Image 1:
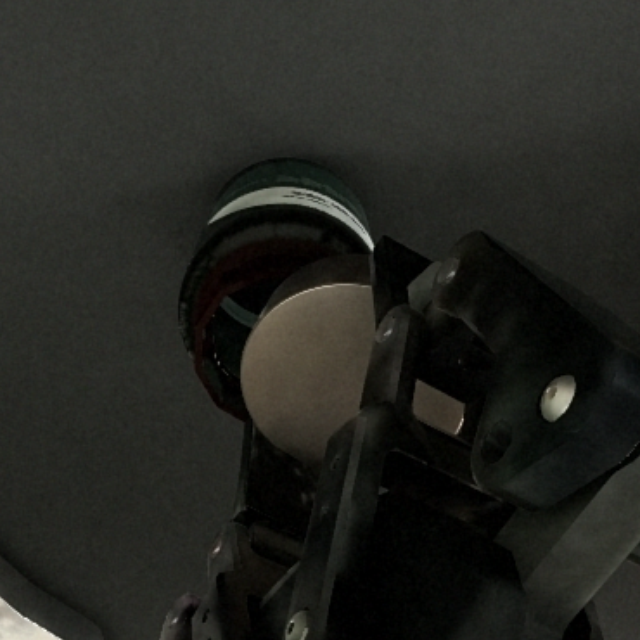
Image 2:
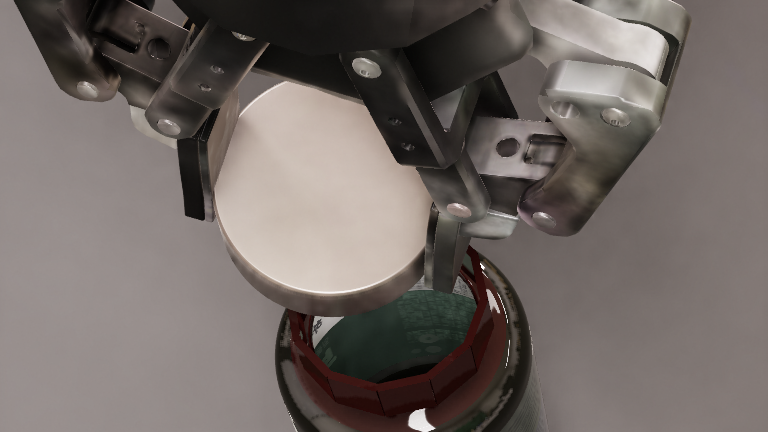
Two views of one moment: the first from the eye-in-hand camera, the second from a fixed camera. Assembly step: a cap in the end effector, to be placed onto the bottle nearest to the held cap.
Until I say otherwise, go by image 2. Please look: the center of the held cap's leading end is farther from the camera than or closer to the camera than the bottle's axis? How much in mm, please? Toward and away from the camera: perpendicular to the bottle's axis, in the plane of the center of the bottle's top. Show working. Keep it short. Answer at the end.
Image 2: leading end at (334, 206), bottle at (386, 297)
Image 1: leading end at (361, 352), bottle at (282, 354)
Let g be the gap along the axis, d the offset away from image 2's camera, and s the offset to the right in image 2
s ≈ -5.3 mm
In image 2 it looks 24.0 mm out along the axis: 0.46 g + 0.89 d + 0.01 s = 24.0
In image 1 it looks 20.2 mm across the axis (right is positive): 1.0 d + 0.09 s = 20.2
Solving: g = 12.3 mm, d = 20.7 mm
=> 20.7 mm farther
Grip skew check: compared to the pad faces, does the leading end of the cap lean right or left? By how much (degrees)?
0 deg
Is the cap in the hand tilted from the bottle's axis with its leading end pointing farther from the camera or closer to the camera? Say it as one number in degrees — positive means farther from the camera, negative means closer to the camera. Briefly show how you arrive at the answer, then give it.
If it were straight, the cap would be seen about 30° from end-on
It's seen about 19° from end-on
Its tail end leans 30 - 19 = 11° closer to the camera, so its leading end points farther from the camera
=> 11
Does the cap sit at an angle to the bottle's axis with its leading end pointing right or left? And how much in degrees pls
4 deg left
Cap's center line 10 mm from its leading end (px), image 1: (356, 372)
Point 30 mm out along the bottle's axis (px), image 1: (279, 407)
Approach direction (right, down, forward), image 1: [-0.05, -0.41, 0.91]
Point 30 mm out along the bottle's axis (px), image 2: (368, 238)
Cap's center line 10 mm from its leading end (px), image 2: (332, 192)
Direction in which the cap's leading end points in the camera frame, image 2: [0.02, 0.32, 0.95]
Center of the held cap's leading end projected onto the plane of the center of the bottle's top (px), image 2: (341, 231)
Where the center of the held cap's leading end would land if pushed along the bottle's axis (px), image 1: (358, 334)
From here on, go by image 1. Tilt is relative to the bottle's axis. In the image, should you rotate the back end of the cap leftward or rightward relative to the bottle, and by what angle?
Rightward, 11°
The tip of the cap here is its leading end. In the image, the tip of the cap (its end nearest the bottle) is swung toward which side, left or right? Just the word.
right
